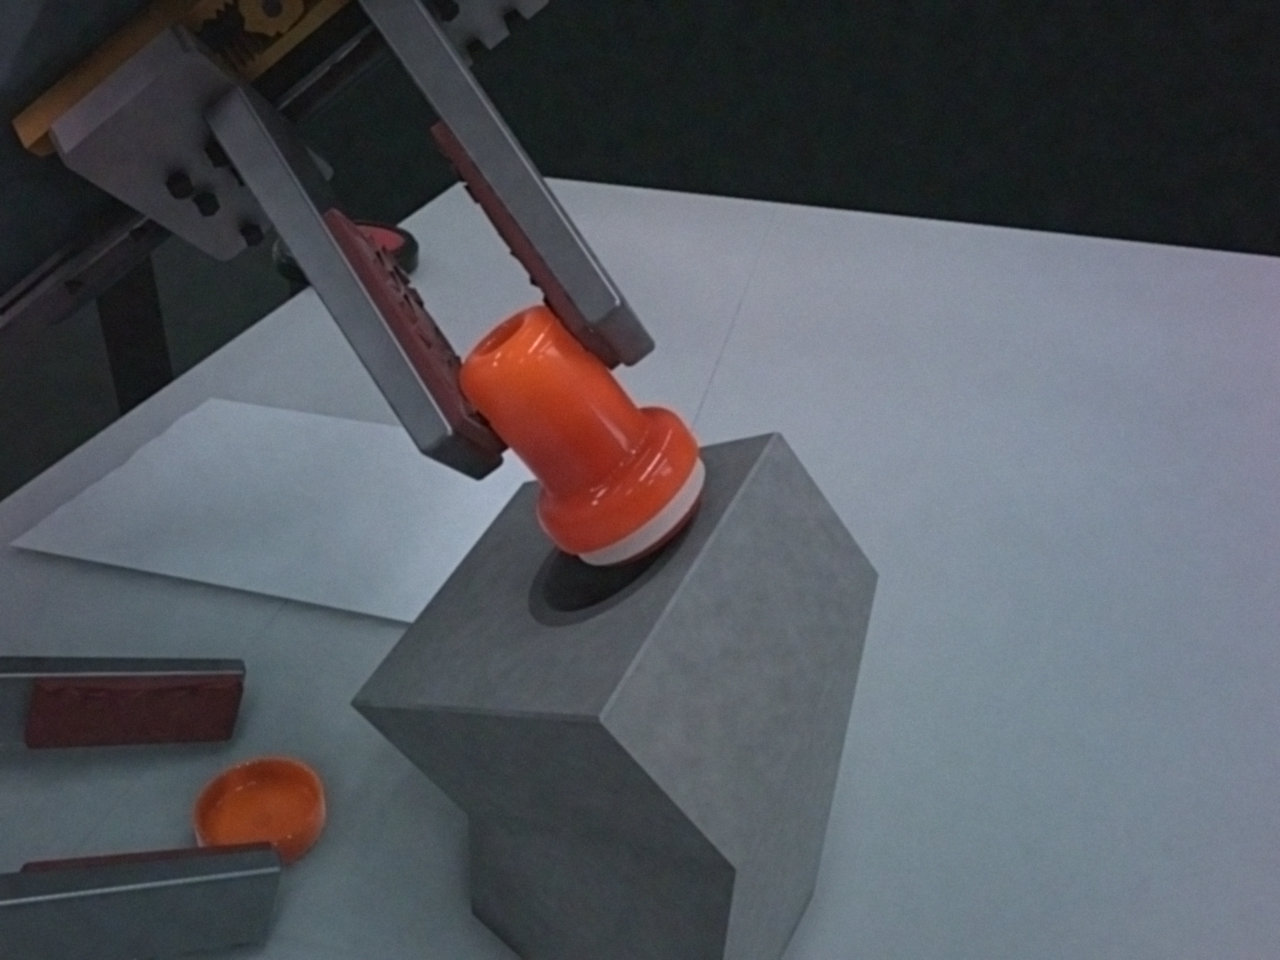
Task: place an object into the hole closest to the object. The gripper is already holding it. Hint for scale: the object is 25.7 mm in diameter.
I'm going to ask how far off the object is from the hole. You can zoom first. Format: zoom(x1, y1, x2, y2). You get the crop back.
zoom(450, 270, 930, 750)
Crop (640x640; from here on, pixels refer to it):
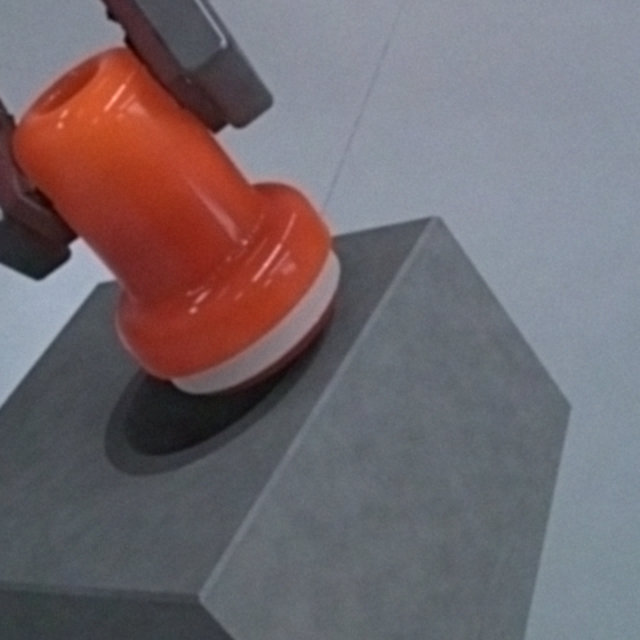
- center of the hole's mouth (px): x=216, y=369
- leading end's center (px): x=263, y=329
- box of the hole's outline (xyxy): [124, 289, 313, 455]
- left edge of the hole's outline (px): x=126, y=442
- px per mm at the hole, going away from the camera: 3.7
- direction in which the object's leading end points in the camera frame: [0.57, 0.71, 0.41]

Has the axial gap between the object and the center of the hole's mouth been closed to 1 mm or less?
no
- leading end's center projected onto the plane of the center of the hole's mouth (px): x=278, y=348
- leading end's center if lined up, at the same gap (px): x=201, y=351
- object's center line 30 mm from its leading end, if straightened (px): x=101, y=125

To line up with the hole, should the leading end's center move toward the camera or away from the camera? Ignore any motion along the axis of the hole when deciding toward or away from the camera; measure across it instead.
away

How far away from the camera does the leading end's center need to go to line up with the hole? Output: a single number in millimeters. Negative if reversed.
6
